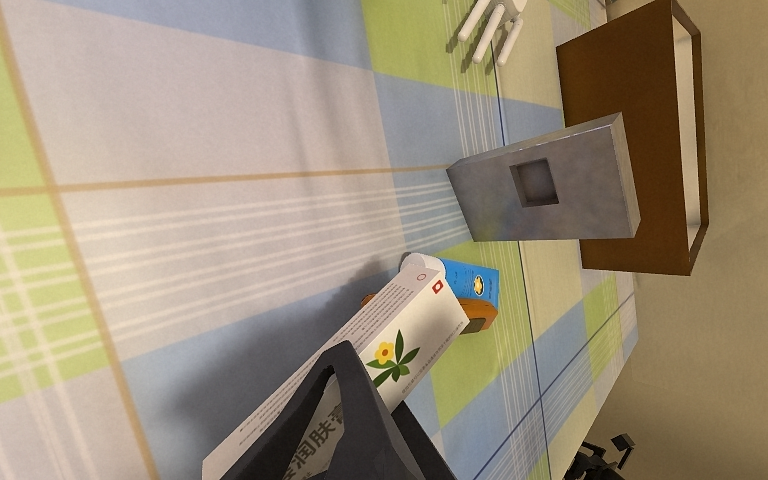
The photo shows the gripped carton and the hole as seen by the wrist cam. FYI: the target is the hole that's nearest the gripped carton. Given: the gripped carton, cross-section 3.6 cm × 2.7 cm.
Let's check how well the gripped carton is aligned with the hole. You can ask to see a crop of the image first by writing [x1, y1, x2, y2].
[250, 100, 630, 480]
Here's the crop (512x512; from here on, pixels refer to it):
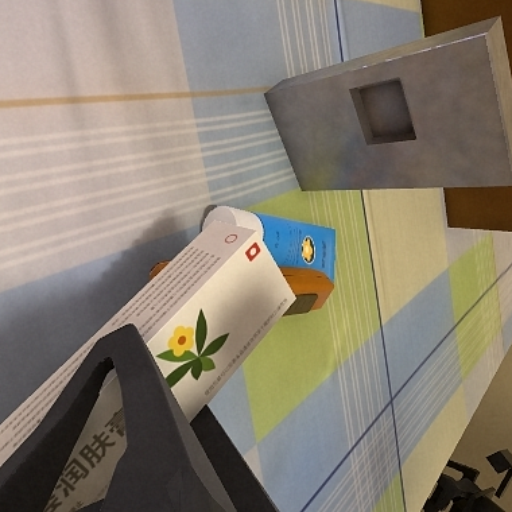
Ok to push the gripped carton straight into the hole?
No. Swing the gripped carton's back end 11.7 degrees nearer to the camera, pivoting on its leading end. Move the gripped carton 5.9 mm nearer to the camera. Then guide it straight in.
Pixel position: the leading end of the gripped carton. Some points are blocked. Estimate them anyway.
[254, 257]
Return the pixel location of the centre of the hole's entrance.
[382, 113]
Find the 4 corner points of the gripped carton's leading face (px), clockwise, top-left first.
[214, 219], [257, 229], [297, 298], [251, 279]
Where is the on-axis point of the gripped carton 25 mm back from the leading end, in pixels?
[212, 301]
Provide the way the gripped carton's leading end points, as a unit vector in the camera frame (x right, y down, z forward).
[0.70, -0.61, 0.36]
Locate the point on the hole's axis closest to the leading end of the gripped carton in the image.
[259, 251]
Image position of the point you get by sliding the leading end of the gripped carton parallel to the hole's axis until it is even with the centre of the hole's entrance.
[376, 121]
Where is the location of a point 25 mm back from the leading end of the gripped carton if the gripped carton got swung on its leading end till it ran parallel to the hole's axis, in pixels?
[216, 299]
